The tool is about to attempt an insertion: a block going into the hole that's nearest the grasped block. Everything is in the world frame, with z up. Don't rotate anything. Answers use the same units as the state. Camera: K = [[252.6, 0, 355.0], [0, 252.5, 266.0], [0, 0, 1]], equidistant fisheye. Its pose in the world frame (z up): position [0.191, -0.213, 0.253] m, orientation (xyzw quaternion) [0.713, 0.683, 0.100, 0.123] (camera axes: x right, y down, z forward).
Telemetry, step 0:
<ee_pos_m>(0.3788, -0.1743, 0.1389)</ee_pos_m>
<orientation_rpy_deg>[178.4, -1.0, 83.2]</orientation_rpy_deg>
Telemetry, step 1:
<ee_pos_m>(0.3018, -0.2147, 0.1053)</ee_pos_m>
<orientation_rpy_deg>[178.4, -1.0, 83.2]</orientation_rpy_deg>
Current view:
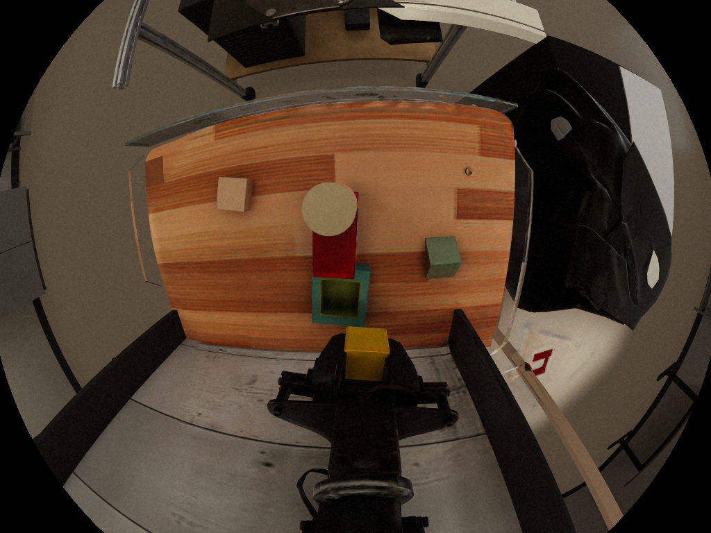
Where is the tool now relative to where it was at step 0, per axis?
(-0.0770, -0.0404, -0.0336)
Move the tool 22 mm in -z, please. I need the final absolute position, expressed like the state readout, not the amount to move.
(0.3018, -0.2147, 0.0833)
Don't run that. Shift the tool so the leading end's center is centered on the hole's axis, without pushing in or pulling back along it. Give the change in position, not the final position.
(-0.0164, -0.0212, 0.0000)
